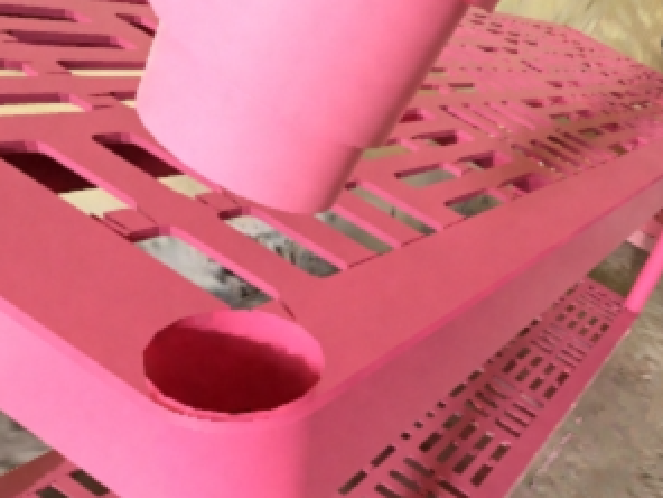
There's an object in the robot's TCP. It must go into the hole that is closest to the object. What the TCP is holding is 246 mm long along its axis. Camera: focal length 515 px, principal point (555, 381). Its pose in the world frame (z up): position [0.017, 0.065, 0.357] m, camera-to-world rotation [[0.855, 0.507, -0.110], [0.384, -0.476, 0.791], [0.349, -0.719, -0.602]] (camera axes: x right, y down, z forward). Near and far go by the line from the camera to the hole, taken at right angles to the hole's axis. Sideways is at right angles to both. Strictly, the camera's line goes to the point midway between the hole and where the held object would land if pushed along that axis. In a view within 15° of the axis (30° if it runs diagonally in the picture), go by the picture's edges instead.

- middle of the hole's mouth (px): (240, 358)
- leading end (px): (247, 151)
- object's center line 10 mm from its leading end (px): (288, 60)
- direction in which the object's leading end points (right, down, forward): [-0.63, 0.64, 0.44]
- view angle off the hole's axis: 48.2°
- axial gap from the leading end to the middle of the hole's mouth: 30.8 mm
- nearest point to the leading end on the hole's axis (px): (234, 134)
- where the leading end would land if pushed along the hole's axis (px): (249, 374)
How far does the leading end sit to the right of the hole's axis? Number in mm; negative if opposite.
1.1
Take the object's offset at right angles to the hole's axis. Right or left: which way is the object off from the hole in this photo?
It's off to the right.
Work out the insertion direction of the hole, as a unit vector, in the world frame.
[0.00, 0.00, -1.00]
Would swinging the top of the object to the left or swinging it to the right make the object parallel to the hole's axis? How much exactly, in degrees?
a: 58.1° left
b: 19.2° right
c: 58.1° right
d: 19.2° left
d
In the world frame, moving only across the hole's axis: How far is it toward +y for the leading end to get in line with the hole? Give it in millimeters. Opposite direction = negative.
1.5
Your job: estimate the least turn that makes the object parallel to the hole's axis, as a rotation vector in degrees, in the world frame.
[12, -16, 0]
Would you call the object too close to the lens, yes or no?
Yes
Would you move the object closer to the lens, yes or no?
No
